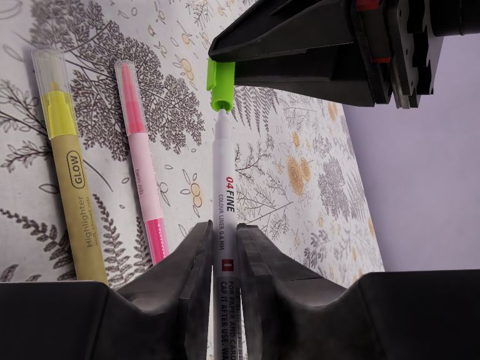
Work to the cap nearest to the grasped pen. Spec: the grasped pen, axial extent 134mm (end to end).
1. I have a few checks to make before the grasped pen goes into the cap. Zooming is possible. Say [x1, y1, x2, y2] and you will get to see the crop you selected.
[170, 80, 270, 180]
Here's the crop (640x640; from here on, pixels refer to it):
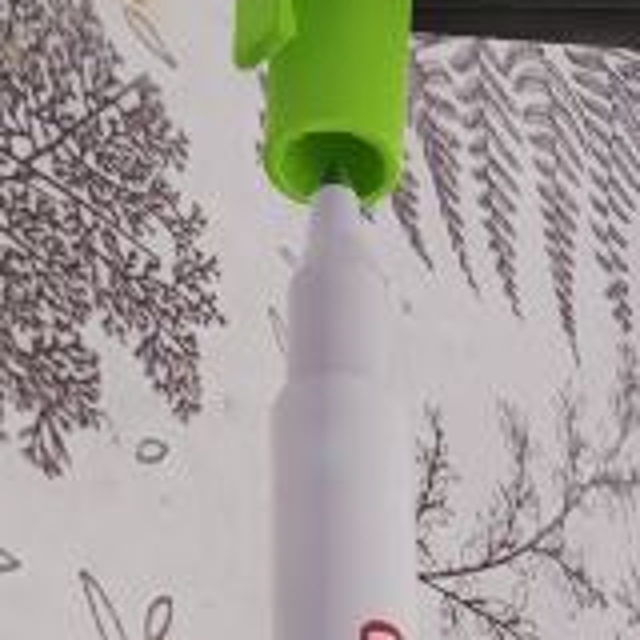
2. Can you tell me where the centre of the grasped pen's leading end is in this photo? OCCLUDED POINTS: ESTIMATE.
[333, 162]
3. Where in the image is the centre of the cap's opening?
[332, 166]
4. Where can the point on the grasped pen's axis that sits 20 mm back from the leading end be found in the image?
[338, 374]
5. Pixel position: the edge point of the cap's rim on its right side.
[385, 170]
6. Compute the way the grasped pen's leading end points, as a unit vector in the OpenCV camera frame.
[-0.04, -0.87, 0.49]
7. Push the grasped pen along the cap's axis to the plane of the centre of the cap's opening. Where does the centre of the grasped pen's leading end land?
[335, 130]
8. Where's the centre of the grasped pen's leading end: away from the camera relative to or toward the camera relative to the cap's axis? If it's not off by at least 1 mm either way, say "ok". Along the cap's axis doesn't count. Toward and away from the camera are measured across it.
Toward
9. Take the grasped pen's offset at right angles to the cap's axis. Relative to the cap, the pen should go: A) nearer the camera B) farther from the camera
B
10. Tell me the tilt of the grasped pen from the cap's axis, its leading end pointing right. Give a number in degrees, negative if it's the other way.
-4
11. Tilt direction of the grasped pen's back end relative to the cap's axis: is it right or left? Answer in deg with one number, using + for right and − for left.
4
